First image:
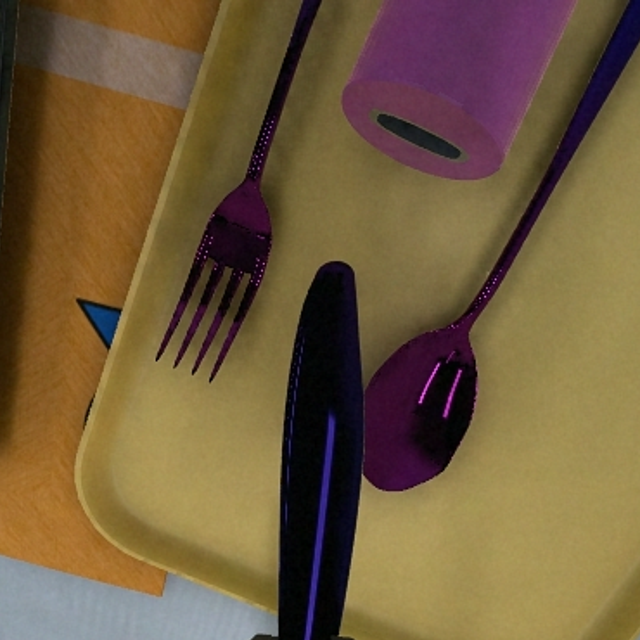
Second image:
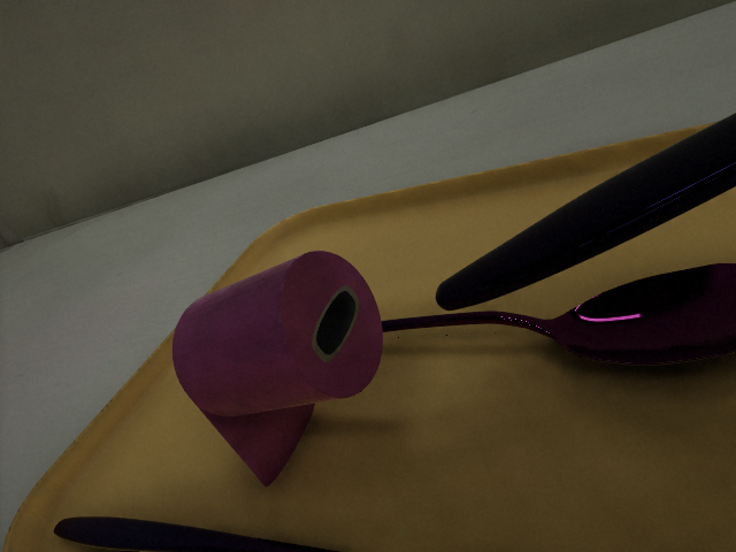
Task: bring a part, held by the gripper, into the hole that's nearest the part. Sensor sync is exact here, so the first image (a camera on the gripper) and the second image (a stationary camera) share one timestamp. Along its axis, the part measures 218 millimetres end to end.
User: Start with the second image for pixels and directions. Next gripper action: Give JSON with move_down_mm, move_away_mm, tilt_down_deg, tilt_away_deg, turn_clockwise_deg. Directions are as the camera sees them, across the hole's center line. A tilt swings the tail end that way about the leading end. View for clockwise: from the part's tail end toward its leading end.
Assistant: {"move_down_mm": -1.7, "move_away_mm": 5.0, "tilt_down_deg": 11, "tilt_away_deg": -16, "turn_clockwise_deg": 0}
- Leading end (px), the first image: (337,260)
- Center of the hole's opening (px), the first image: (418,137)
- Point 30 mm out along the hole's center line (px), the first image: (360,266)
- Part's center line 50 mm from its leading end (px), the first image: (319,489)
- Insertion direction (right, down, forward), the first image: [0.41, -0.91, -0.06]
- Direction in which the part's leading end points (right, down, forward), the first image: [0.08, -1.00, -0.06]
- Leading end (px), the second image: (436,301)
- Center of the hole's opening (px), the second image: (337,321)
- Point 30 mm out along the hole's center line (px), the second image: (441,291)
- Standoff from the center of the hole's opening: 31.1 mm
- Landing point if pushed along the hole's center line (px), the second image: (325,332)
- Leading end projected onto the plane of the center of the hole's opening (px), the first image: (398,124)
